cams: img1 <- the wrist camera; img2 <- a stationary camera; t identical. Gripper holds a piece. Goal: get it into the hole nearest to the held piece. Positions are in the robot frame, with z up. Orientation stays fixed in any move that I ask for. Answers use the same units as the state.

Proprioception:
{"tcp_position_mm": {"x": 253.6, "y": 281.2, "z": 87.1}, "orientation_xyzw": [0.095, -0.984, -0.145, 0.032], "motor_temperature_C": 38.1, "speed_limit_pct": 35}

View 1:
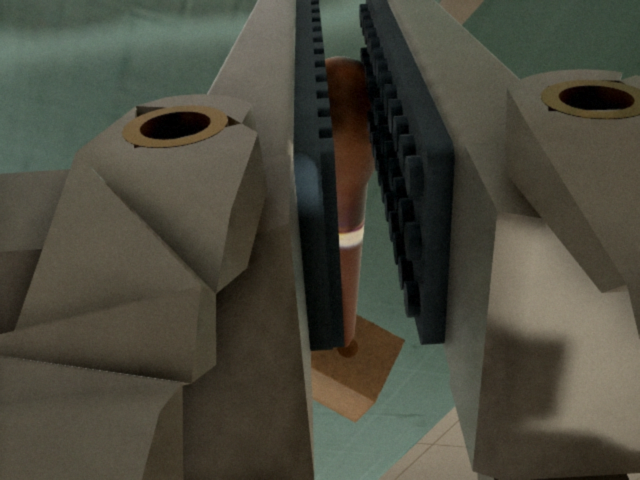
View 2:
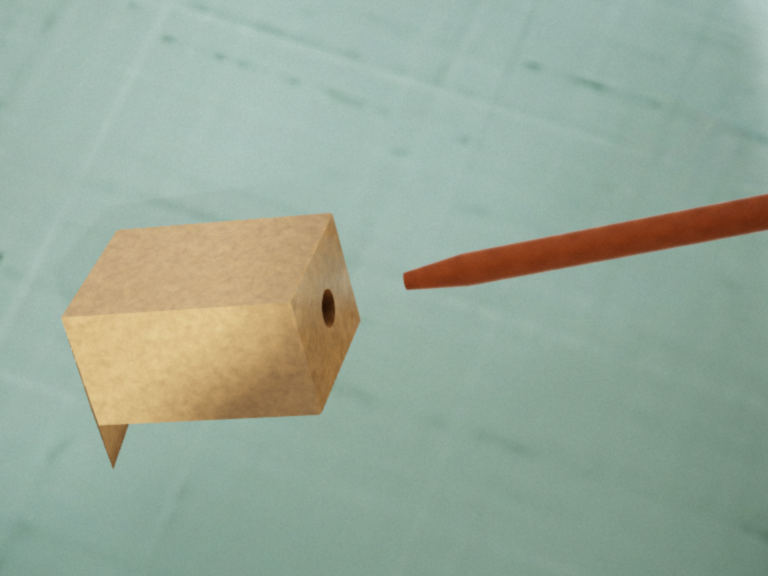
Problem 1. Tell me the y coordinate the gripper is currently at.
281.2
